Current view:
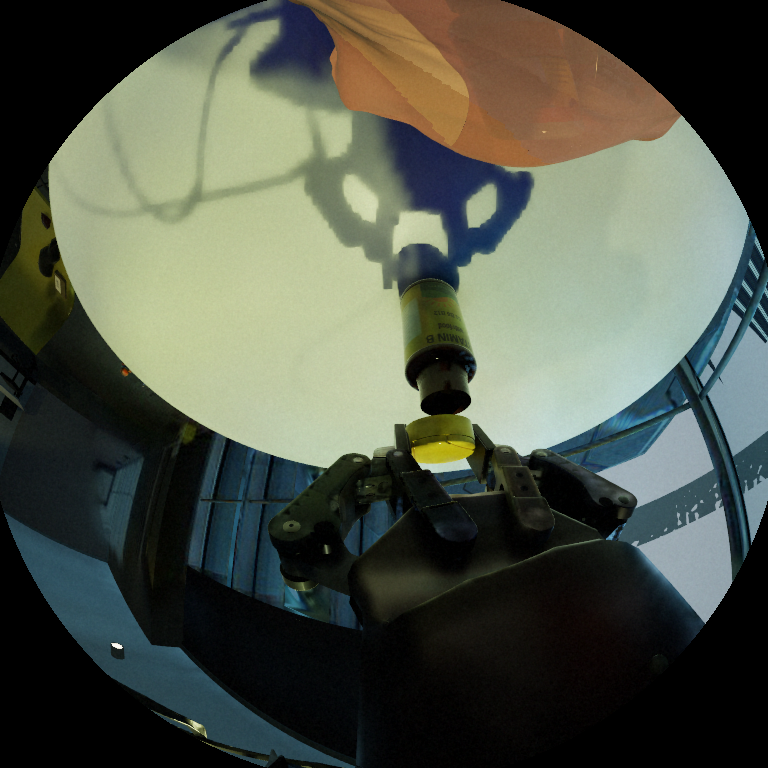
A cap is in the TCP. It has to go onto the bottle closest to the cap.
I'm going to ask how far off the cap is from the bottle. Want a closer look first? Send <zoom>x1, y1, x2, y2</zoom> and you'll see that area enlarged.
<zoom>390, 350, 500, 460</zoom>
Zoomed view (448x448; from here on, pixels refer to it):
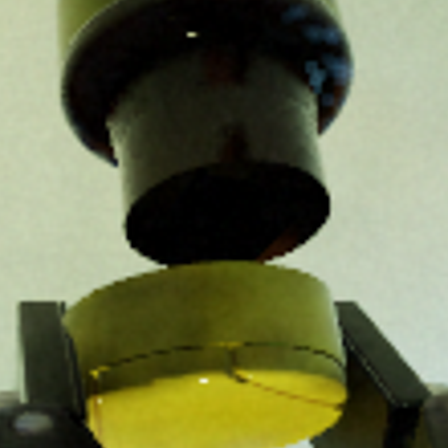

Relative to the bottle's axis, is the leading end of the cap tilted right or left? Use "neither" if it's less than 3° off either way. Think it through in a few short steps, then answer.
Leading end at (198,318)
10 mm back along its center line: (204,384)
If it were straight, that would be at (204,381)
The difference has a component of 1.0 px left
At about 7.11 px/mm, that's 1.0 / 7.11 = 0.1 mm
Its back end leans asin(0.1 / 10) = 1° that way, so its leading end points right
Answer: neither

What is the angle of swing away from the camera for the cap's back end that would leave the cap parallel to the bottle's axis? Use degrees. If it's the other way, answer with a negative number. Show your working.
Leading end at (198,318)
10 mm back along its center line: (204,384)
If it were straight, that would be at (204,381)
The difference has a component of 2.5 px away from the camera
At about 2.74 px/mm, that's 2.5 / 2.74 = 0.9 mm
Its back end leans asin(0.9 / 10) = 5° that way, so its leading end points towards the camera
Answer: -5

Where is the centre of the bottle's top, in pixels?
(227,220)

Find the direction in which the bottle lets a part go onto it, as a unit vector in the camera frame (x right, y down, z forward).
[0.00, -0.81, 0.59]

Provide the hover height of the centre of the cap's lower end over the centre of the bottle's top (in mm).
16.7 mm

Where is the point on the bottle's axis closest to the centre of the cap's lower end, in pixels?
(241,318)

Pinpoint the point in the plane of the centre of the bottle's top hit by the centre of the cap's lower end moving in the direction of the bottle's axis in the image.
(186,219)
